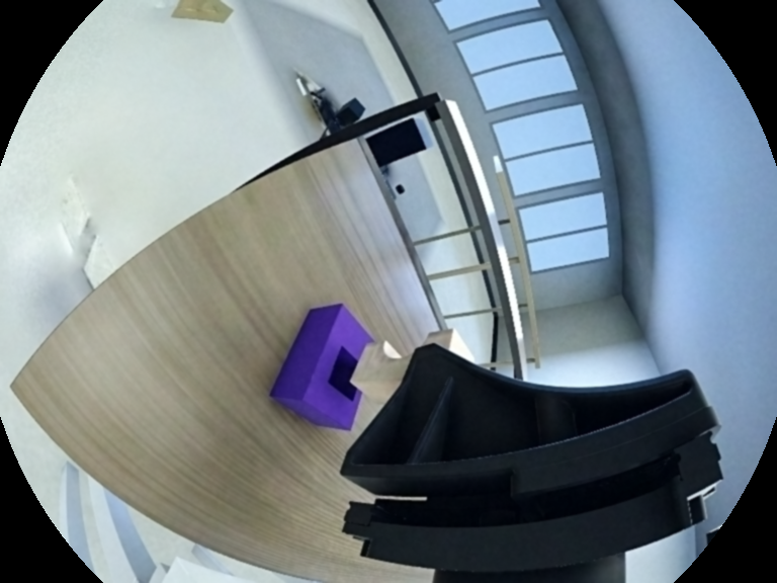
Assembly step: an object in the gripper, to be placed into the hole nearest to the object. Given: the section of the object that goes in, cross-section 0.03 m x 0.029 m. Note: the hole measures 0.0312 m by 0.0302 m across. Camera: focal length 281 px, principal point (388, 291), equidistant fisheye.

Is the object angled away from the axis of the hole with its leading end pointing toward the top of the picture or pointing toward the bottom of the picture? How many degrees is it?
Down, 0.6°

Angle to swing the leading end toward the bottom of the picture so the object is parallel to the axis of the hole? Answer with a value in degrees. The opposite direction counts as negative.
-0.6

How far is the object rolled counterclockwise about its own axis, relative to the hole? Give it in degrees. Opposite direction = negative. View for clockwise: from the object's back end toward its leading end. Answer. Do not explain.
-3.8

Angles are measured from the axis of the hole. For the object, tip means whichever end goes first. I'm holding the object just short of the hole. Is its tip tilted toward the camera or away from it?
Away from the camera.

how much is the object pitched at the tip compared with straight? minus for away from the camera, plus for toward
-8.4°

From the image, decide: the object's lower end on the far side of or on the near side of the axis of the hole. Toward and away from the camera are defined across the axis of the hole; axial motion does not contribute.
Near side

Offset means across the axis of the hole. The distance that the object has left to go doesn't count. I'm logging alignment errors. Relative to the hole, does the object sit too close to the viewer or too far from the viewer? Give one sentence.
It sits too close to the viewer.
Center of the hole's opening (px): (347, 374)
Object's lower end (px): (371, 374)
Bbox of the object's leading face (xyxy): [348, 343, 391, 405]
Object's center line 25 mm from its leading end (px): (403, 373)
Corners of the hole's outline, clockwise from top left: (341, 344), (364, 367), (353, 401), (327, 382)
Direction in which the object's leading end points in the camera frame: [-0.78, 0.21, 0.59]
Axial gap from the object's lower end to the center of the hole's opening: 27.3 mm
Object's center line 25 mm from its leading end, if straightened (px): (406, 373)
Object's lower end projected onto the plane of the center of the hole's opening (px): (338, 374)
